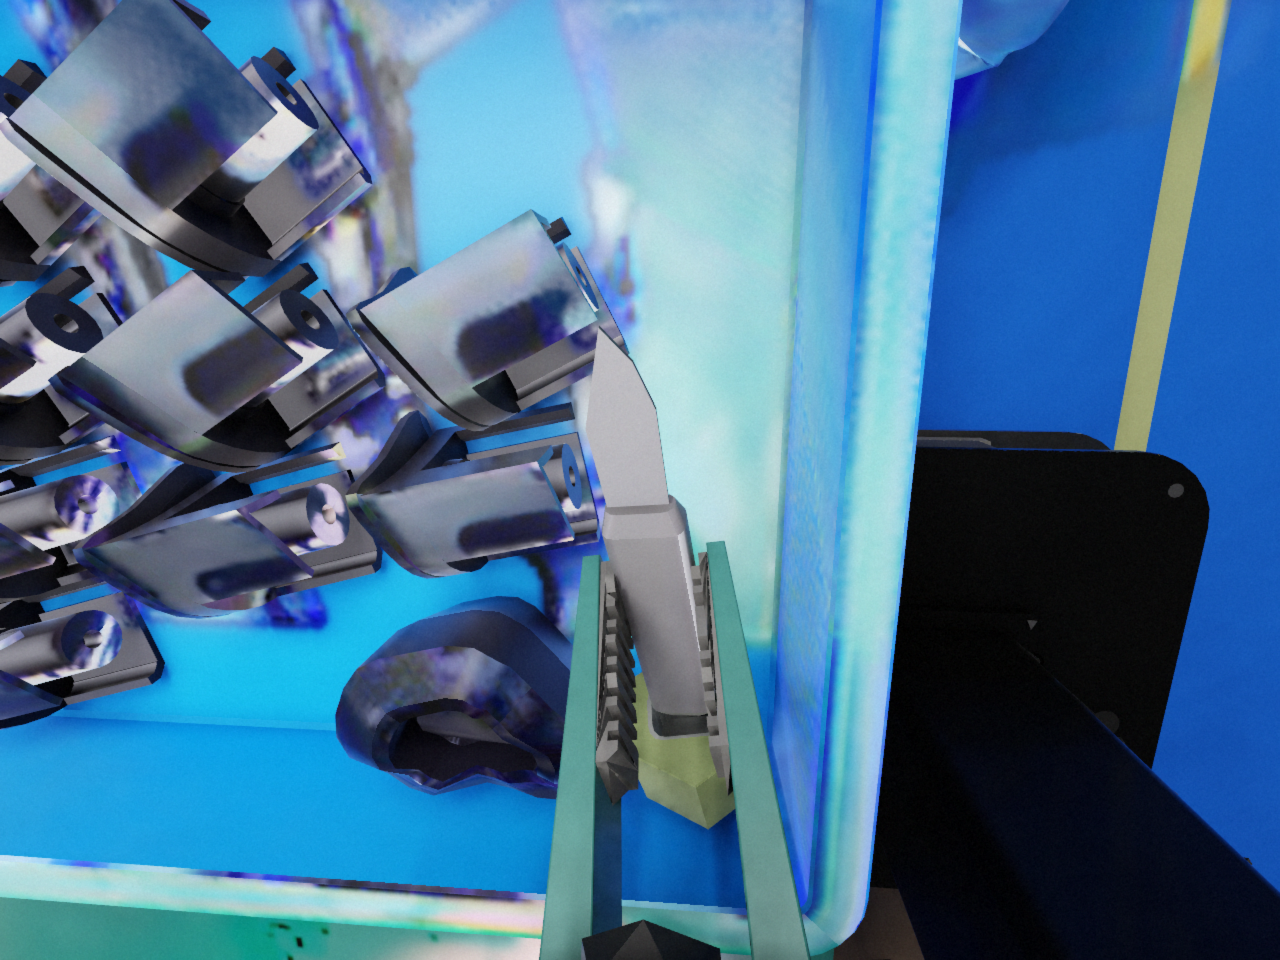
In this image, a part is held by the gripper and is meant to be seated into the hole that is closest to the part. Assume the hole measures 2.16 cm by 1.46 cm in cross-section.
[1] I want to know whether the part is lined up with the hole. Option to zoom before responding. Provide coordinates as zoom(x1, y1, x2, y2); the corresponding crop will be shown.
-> zoom(550, 480, 840, 770)
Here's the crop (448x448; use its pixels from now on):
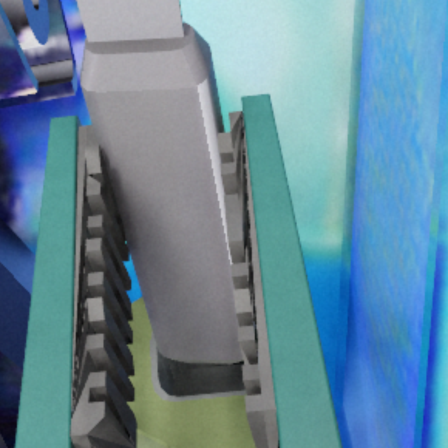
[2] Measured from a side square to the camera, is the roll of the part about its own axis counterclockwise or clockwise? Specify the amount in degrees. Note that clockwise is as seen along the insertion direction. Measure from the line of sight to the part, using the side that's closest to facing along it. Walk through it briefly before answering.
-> Across its leading end, its midline runs from [168, 342] to [252, 343]
Square to the camera, that would run from [169, 352] to [250, 333]
So it's rolled about 15° clockwise
So: 15° clockwise
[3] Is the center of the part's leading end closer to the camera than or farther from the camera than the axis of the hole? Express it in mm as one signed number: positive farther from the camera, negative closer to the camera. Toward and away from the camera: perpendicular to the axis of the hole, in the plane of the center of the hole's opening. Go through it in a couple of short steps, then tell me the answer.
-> Leading end at [210, 343], hole at [214, 353]
Gap along the axis ≈ 3.8 mm
Pushed straight in, it lands at [212, 352]
Its miss has a component of 1.8 px farther from the camera
Scale that way ≈ 5.17 px/mm
Offset = 1.8 / 5.17 = 0.3 mm
So: 0.3
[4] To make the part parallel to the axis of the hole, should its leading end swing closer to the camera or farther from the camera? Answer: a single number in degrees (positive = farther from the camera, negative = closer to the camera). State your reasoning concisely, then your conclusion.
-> If it were straight, the part would be seen about 26° from end-on
It's seen about 31° from end-on
Its rear end leans 31 - 26 = 5° farther from the camera, so its leading end points closer to the camera
So: 5
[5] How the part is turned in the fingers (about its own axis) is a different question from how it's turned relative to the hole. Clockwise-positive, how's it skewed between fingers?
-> +6°
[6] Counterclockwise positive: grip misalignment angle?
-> -6°
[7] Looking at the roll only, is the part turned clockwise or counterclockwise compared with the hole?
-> clockwise
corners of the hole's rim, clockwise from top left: [155, 323], [267, 311], [277, 386], [158, 398]
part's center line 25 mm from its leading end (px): [191, 262]
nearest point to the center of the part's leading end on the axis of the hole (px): [212, 344]
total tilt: 5°
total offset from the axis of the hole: 0.5 mm
